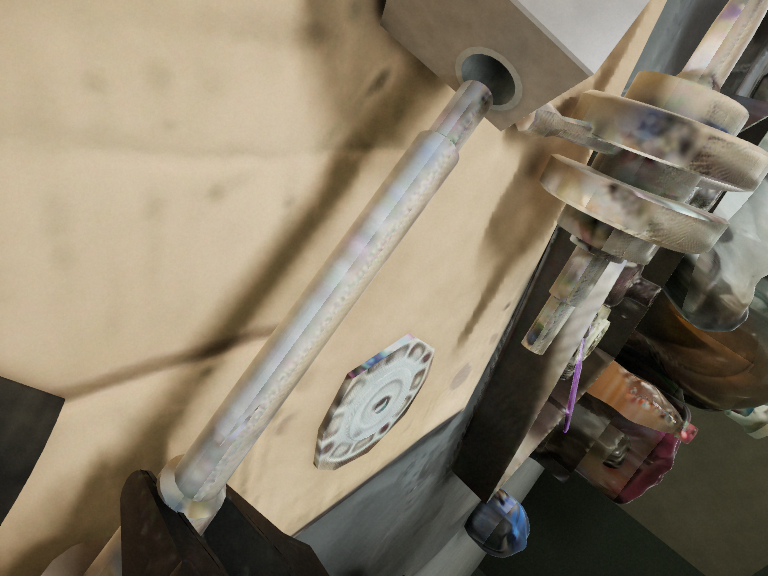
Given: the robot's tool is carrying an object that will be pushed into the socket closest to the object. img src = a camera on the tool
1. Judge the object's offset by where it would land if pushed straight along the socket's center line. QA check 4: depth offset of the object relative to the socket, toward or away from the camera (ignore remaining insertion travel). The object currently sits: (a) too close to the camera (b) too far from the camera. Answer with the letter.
b
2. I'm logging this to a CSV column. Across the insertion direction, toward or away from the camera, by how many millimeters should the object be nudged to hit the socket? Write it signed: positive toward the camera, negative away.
7.0
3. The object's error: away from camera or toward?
Away from the camera.
